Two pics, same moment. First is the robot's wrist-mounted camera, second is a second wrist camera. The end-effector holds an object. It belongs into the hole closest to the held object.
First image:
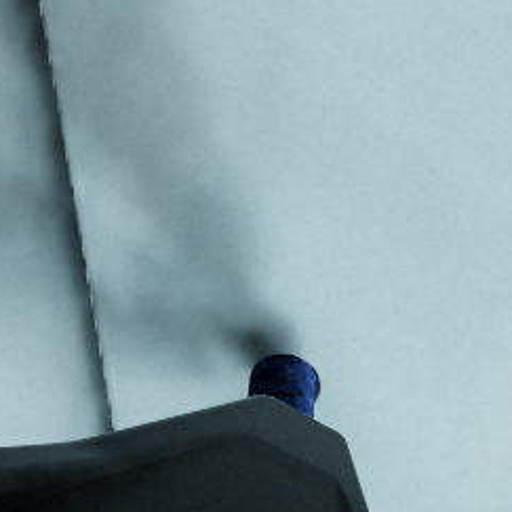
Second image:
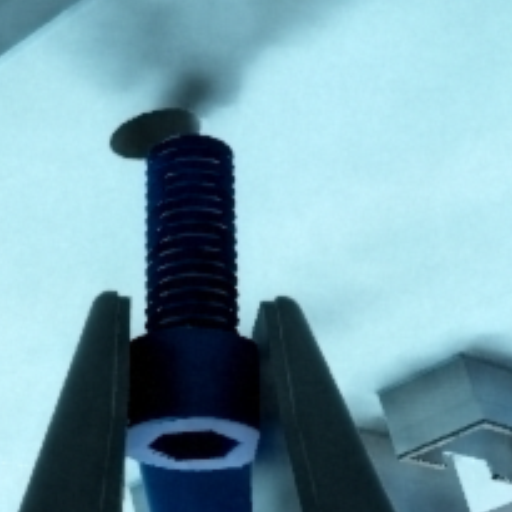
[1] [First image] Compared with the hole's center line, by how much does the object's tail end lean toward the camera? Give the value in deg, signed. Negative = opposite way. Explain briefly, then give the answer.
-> Leading end at (282, 379)
10 mm back along its center line: (278, 427)
If it were straight, that would be at (292, 416)
The difference has a component of 9.2 px away from the camera
At about 7.29 px/mm, that's 9.2 / 7.29 = 1.3 mm
Its tail end leans asin(1.3 / 10) = 7° that way, so its leading end points toward the camera
So: -7
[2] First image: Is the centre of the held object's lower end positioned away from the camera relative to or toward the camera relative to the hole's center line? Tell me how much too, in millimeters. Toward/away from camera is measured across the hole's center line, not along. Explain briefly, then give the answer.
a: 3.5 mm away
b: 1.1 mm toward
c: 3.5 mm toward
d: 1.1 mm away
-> The first image: leading end at (282, 379), hole at (285, 388)
The second image: leading end at (189, 154), hole at (156, 135)
Let g be the gap along the axis, d the offset away from the first image's camera, and s the offset to the right in the first image
s ≈ -0.1 mm
In the first image it looks -1.2 mm out along the axis: 0.46 g + 0.89 d = -1.2
In the second image it looks 2.5 mm out along the axis: 0.87 g + 0.32 d + 0.37 s = 2.5
Solving: g = 4.2 mm, d = -3.5 mm
So: c
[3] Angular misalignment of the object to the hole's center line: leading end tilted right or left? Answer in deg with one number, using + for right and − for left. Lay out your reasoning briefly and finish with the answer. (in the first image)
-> Leading end at (282, 379)
10 mm back along its center line: (278, 427)
If it were straight, that would be at (292, 416)
The difference has a component of 16.2 px left
At about 8.36 px/mm, that's 16.2 / 8.36 = 1.9 mm
Its tail end leans asin(1.9 / 10) = 11° that way, so its leading end points right
So: 11
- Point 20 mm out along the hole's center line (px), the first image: (305, 464)
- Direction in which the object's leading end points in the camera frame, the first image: [0.05, -0.60, 0.80]
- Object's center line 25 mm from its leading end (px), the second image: (190, 407)
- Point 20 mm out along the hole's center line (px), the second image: (204, 323)
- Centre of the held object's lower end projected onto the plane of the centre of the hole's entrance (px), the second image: (179, 116)
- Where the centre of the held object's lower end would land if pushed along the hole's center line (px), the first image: (278, 364)
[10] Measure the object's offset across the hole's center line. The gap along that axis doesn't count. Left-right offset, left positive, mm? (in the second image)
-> -2.7 mm
